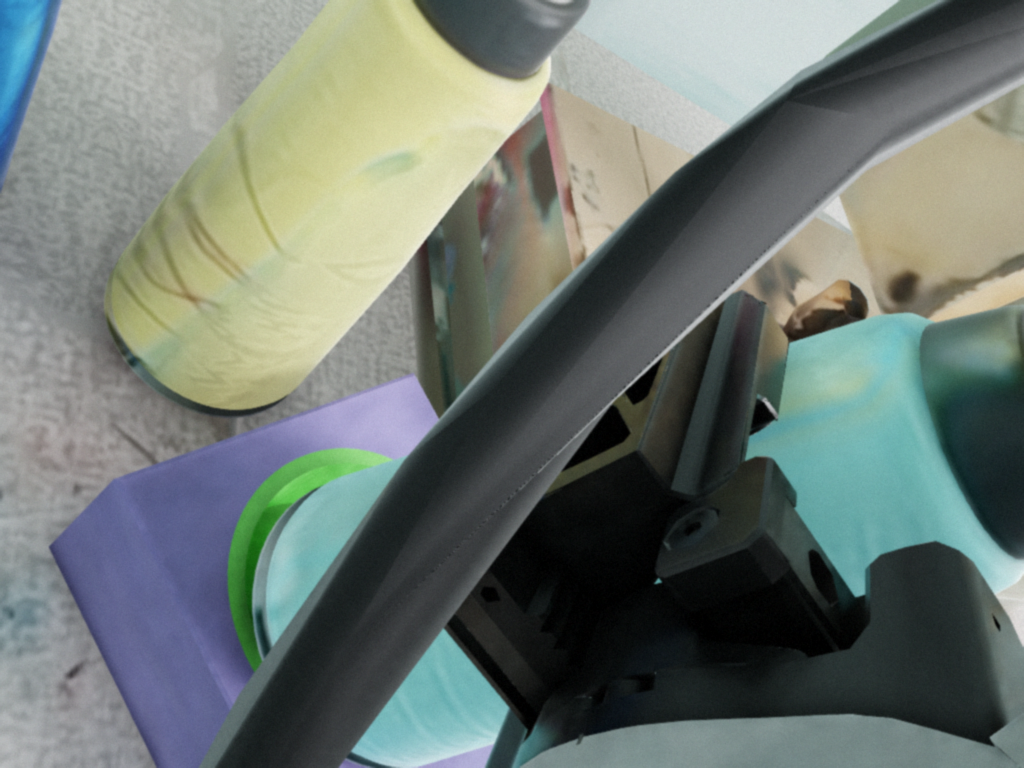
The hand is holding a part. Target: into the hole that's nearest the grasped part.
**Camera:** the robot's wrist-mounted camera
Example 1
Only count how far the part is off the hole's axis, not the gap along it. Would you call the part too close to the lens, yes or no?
Yes

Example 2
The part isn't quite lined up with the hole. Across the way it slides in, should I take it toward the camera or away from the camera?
away

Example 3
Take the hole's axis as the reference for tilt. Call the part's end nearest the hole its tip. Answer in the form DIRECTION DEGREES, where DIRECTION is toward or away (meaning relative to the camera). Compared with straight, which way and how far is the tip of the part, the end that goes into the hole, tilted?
toward 3

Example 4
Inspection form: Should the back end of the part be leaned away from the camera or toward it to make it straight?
The back end should be leaned 3° toward the camera.
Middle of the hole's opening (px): [376, 596]
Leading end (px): [376, 618]
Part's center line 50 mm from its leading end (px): [513, 578]
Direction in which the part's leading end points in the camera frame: [-0.70, 0.34, 0.63]
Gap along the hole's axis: 4.1 mm
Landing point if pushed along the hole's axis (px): [367, 622]
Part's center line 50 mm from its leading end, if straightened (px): [497, 559]
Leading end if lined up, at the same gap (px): [384, 592]
